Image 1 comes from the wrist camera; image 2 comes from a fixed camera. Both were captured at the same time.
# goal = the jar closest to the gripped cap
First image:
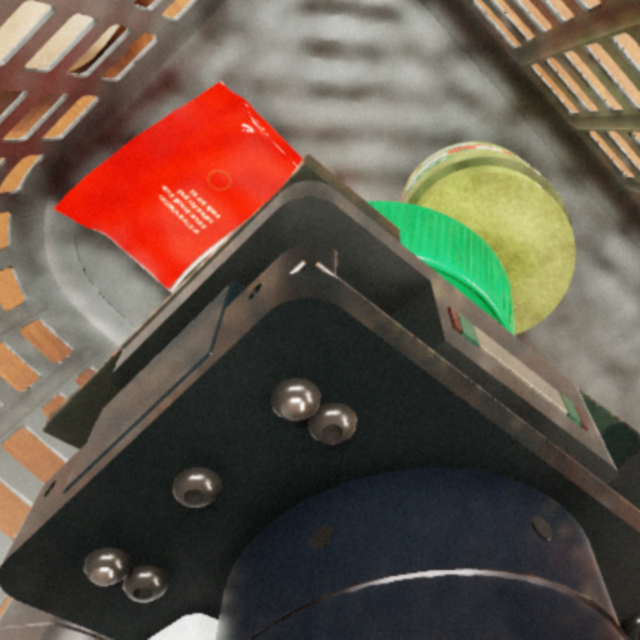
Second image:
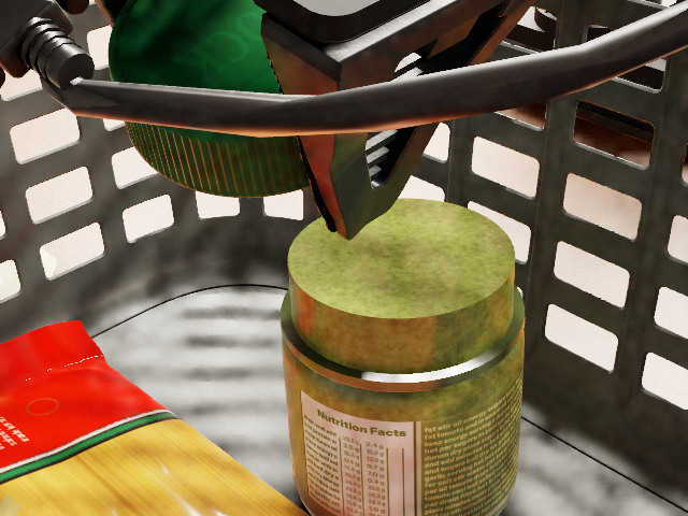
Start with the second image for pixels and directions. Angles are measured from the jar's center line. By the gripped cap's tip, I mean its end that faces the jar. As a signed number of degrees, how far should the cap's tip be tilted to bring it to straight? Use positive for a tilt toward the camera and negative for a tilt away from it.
+21°
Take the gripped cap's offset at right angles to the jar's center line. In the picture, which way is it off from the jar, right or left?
left
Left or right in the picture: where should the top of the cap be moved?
Right
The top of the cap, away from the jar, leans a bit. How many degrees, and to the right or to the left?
3° to the left
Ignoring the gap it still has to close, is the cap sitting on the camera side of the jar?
No
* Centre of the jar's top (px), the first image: (489, 258)
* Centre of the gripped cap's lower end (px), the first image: (388, 304)
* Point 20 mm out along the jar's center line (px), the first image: (496, 275)
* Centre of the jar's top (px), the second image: (400, 252)
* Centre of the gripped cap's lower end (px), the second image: (262, 91)
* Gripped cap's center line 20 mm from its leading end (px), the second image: (249, 29)
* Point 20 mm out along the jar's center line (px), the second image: (399, 186)
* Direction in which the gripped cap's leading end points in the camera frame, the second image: [0.09, 0.59, 0.80]
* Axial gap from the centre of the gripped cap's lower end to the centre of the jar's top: 47.2 mm
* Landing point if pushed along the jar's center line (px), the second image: (275, 256)
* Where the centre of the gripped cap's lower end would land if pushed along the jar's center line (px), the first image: (394, 257)
